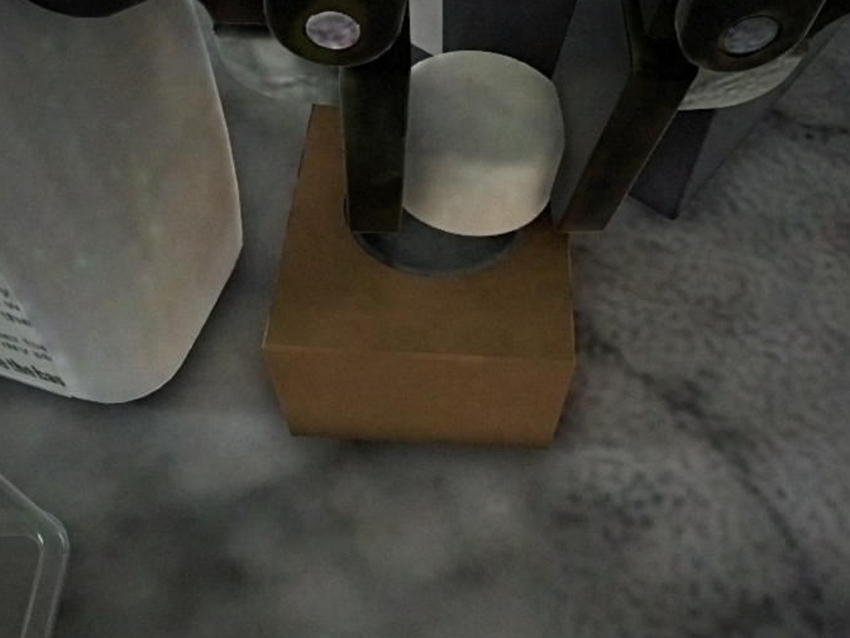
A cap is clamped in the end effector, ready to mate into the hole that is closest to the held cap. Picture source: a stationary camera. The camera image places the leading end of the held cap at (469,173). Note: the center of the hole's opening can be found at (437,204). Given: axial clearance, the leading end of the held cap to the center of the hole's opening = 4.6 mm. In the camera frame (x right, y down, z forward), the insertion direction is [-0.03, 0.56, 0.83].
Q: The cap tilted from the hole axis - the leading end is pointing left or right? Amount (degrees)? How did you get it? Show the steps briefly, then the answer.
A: Leading end at (469,173)
10 mm back along its center line: (478,124)
If it were straight, that would be at (472,124)
The difference has a component of 6.0 px right
At about 7.27 px/mm, that's 6.0 / 7.27 = 0.8 mm
Its tail end leans asin(0.8 / 10) = 5° that way, so its leading end points left
Answer: 5° left

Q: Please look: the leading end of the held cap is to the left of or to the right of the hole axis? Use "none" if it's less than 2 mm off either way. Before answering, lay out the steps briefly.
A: Leading end at (469,173), hole at (437,204)
Gap along the axis ≈ 4.6 mm
Pushed straight in, it lands at (467,194)
Its miss has a component of 30.1 px right
Scale that way ≈ 6.59 px/mm
Offset = 30.1 / 6.59 = 4.6 mm
Answer: right

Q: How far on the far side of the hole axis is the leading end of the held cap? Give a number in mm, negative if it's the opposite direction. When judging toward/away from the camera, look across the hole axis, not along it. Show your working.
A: Leading end at (469,173), hole at (437,204)
Gap along the axis ≈ 4.6 mm
Pushed straight in, it lands at (467,194)
Its miss has a component of 11.6 px to the far side
Scale that way ≈ 5.07 px/mm
Offset = 11.6 / 5.07 = 2.3 mm
Answer: +2.3
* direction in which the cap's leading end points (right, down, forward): [-0.11, 0.57, 0.81]
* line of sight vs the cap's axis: 43°
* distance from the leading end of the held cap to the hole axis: 5.1 mm
